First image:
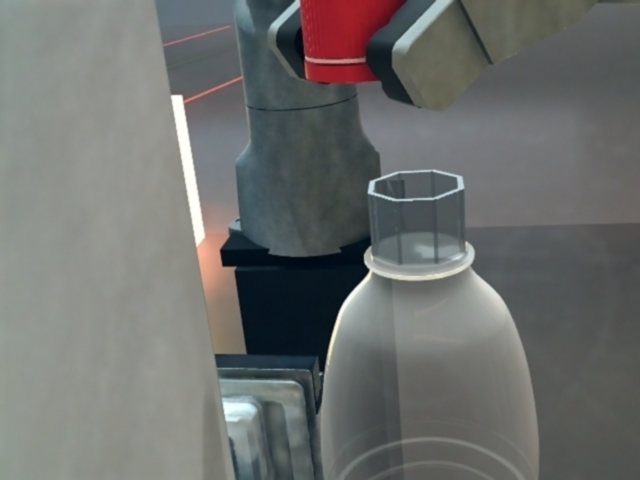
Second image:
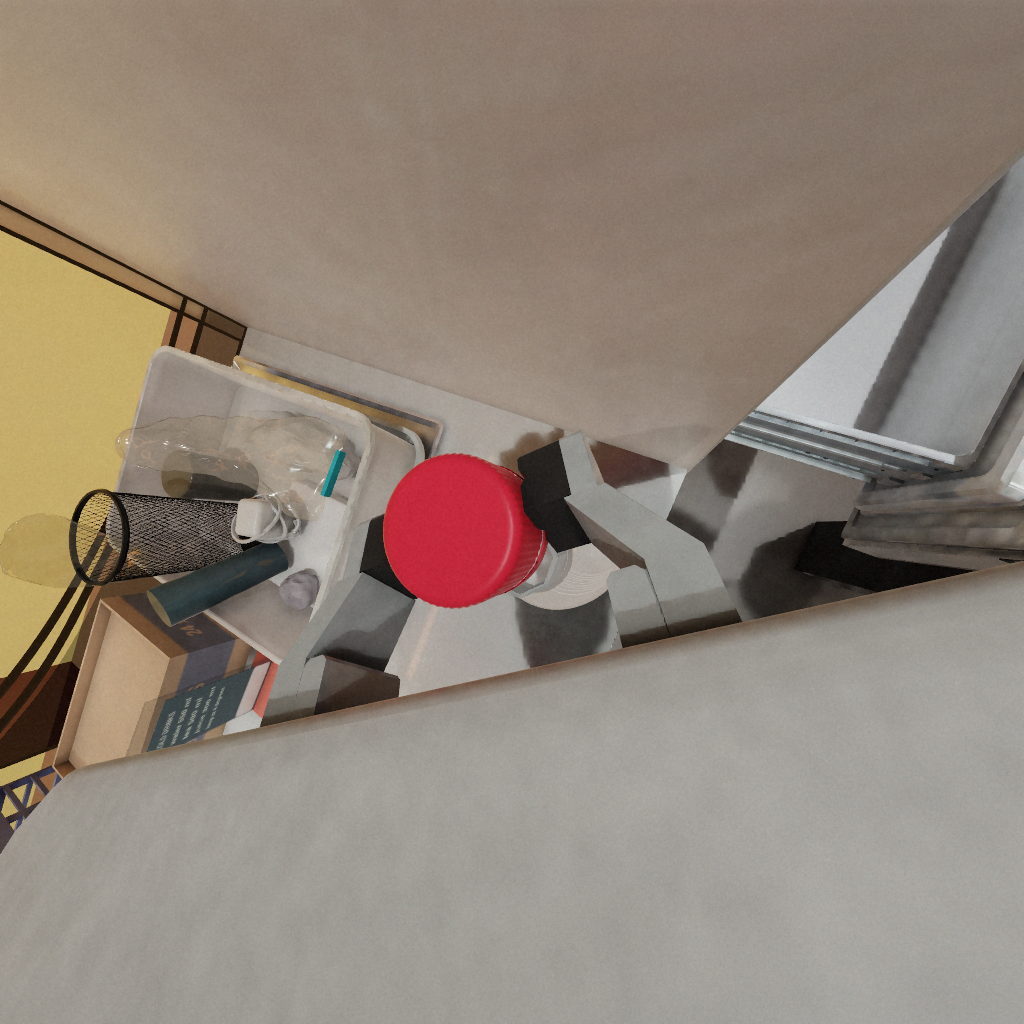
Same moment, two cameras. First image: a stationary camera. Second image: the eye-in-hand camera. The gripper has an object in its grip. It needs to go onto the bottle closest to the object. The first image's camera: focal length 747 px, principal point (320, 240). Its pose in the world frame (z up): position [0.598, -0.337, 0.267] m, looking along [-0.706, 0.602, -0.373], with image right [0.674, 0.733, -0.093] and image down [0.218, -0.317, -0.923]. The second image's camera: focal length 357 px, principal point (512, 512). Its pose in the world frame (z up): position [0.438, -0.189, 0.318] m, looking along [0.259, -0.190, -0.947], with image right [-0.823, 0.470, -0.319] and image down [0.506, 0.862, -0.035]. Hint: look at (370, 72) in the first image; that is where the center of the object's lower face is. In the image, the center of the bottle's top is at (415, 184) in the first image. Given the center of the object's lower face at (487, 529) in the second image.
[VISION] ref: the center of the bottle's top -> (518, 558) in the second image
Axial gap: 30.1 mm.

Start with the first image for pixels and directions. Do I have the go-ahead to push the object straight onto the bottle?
Not yet. Shift the object 9.7 mm right and 1.5 mm farther from the camera. Then slide it straight on.
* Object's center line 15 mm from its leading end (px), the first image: (365, 8)
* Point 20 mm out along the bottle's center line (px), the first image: (411, 108)
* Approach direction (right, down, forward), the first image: [0.09, 0.92, 0.37]
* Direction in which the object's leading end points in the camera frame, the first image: [0.10, 0.92, 0.37]
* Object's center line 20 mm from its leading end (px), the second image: (448, 530)
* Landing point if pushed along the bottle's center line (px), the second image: (522, 528)
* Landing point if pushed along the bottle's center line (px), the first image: (378, 188)
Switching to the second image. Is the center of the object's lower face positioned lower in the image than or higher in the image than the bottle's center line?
Higher
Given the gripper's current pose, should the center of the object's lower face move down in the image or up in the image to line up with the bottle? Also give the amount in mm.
Down, 9.3 mm
